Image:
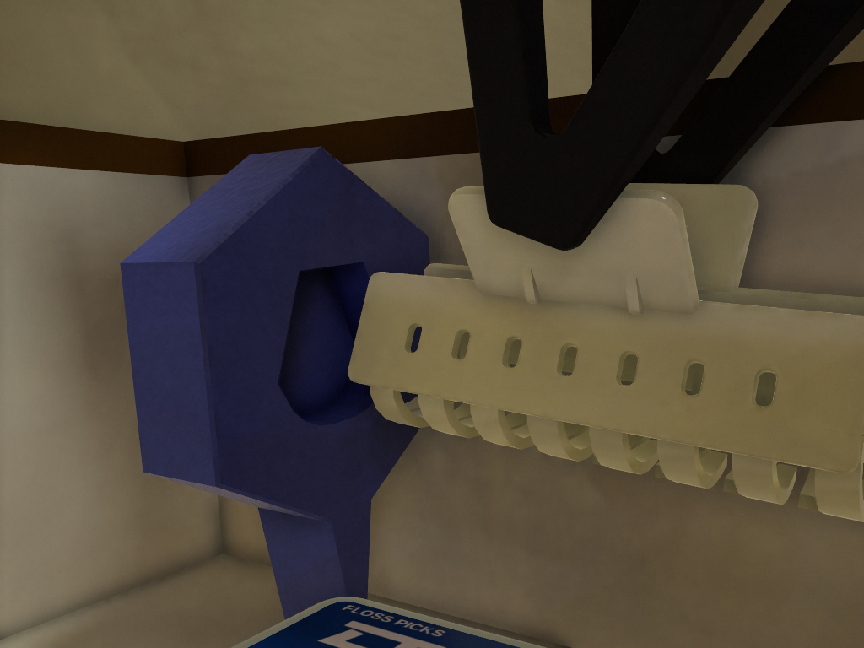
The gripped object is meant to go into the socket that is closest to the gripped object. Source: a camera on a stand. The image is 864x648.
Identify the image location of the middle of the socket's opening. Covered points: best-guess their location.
[338, 343]
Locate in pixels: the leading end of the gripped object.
[399, 340]
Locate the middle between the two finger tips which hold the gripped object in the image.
[586, 234]
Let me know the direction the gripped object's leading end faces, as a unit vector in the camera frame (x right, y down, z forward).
[-0.82, -0.10, 0.57]
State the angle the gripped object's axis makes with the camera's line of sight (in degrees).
53 deg
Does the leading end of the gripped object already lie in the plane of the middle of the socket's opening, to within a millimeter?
No
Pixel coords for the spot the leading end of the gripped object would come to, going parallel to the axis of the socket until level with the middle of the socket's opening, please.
[352, 338]
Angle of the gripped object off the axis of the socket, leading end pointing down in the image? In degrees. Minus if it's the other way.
-4
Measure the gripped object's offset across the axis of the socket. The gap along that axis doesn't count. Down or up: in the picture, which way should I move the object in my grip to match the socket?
down
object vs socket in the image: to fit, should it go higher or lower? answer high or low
low
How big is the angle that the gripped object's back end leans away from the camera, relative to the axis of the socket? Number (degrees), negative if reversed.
1
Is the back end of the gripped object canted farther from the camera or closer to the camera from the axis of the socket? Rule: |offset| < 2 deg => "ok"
ok
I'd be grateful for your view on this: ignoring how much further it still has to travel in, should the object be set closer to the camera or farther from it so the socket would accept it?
closer
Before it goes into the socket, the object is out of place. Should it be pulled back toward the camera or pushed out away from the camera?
Pulled back
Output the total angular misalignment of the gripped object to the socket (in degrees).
4 deg
